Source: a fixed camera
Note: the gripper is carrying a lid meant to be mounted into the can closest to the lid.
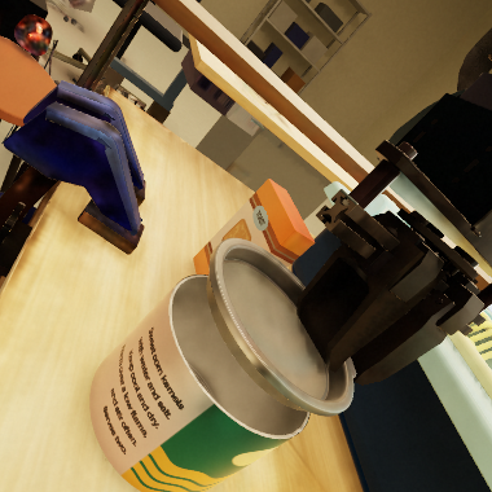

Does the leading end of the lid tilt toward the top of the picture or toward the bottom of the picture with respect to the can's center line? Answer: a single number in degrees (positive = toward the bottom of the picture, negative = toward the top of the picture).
-3

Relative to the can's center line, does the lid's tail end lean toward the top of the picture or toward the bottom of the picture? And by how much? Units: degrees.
3° down

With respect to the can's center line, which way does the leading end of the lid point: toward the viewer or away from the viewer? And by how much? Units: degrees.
1° toward

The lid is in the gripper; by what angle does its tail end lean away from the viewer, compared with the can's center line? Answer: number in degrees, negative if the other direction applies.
1

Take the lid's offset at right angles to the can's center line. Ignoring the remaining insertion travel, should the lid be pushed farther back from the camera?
No.

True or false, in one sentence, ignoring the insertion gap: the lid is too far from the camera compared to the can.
True, it is too far from the camera.

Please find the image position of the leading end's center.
x=268, y=329

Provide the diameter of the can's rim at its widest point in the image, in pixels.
184

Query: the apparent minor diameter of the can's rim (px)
96

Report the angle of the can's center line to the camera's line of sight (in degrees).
59

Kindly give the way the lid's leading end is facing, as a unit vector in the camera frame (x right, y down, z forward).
[-0.68, 0.60, 0.43]

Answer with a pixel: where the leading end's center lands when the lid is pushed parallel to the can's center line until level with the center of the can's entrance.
x=249, y=345

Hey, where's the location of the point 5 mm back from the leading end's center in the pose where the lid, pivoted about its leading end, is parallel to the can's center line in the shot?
x=279, y=321

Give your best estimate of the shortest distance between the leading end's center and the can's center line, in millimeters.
3.2
